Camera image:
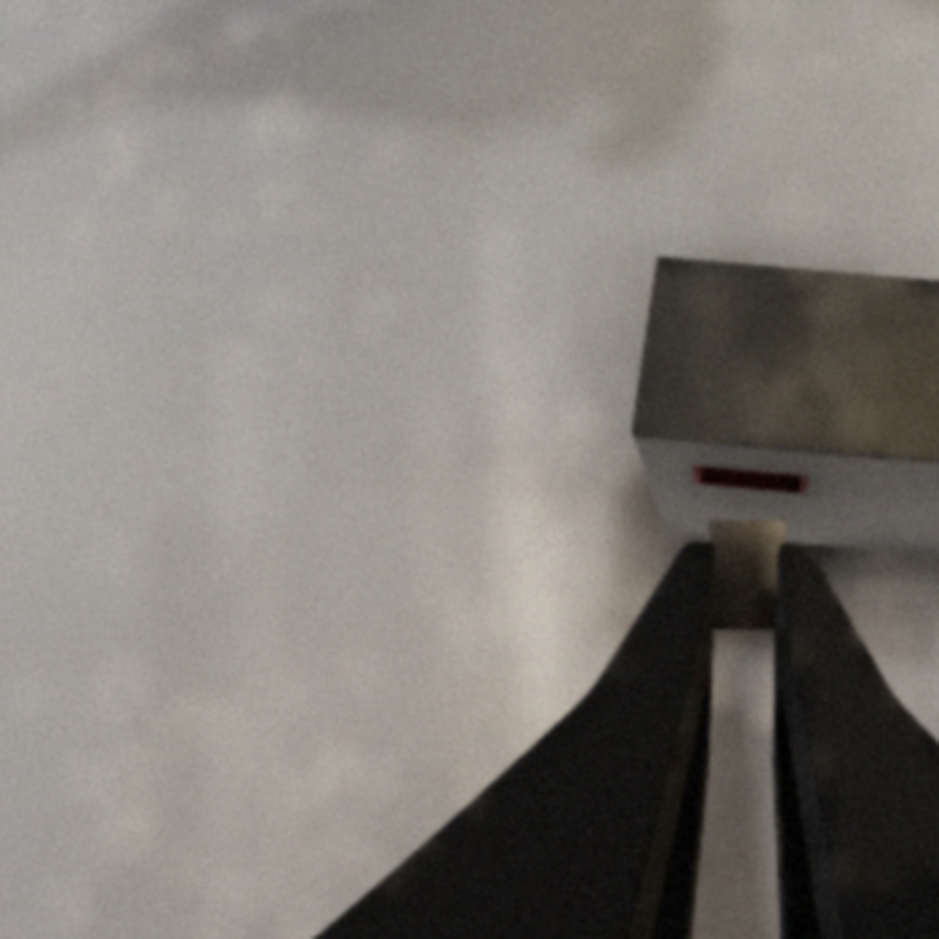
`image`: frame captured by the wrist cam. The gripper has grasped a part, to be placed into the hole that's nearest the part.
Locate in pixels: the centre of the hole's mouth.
(750, 480)
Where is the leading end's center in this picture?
(746, 519)
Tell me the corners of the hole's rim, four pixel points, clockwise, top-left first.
(698, 466), (802, 476), (799, 492), (701, 483)
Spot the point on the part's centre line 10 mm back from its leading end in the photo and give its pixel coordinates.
(744, 605)
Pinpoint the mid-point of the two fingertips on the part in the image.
(745, 582)
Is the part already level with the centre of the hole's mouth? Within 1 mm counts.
no
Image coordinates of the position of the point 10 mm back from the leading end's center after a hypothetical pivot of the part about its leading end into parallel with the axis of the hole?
(737, 605)
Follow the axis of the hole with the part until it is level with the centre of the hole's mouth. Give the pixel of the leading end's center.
(751, 474)
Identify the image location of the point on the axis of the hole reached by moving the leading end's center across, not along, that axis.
(746, 523)
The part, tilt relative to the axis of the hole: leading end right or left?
left
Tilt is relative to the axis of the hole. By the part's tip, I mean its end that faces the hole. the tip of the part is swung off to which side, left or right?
left
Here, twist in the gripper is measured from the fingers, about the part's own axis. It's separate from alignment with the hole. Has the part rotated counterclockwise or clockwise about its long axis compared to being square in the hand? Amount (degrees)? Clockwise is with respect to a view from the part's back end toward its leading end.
0 deg
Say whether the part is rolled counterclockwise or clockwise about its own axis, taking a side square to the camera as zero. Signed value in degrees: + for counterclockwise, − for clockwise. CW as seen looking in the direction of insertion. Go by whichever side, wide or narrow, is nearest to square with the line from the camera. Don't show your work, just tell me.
0
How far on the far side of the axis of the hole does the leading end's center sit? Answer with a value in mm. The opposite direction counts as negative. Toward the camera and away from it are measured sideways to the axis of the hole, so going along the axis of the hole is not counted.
-3
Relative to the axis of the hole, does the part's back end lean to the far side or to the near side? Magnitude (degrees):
16 deg to the far side
